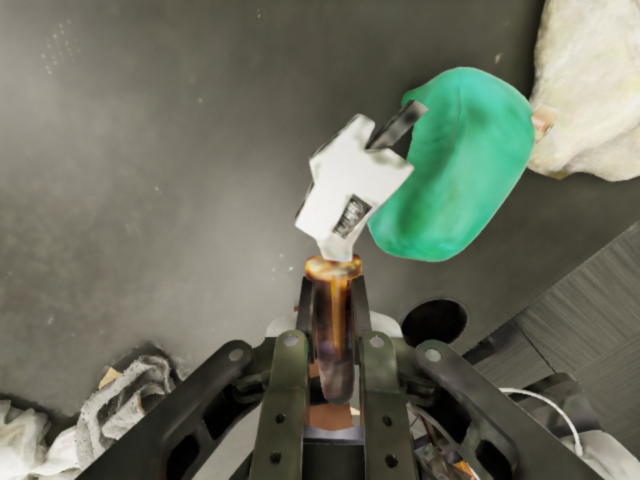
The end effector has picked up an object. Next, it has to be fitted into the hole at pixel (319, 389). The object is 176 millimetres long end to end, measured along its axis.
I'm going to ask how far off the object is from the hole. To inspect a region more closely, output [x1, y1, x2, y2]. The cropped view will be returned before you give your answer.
[280, 290, 420, 430]
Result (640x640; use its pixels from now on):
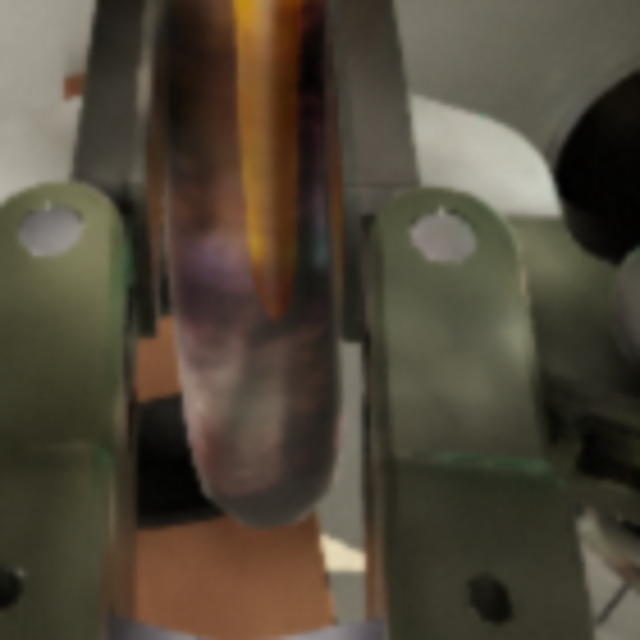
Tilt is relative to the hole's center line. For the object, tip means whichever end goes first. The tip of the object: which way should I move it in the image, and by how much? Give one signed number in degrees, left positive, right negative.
-6°
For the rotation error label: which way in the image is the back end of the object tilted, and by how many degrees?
Right, 6°
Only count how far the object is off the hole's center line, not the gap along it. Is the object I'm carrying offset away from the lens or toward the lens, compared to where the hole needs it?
It's offset toward the lens.
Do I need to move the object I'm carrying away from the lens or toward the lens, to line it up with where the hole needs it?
I need to move it away from the lens.
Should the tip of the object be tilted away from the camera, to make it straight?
No
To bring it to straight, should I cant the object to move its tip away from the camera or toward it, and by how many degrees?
Tip toward the camera, 2°
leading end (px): (269, 502)
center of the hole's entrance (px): (180, 456)
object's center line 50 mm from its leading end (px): (264, 257)
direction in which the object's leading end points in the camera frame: [0.05, 0.89, 0.46]
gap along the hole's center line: 2.3 mm
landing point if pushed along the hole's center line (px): (271, 512)
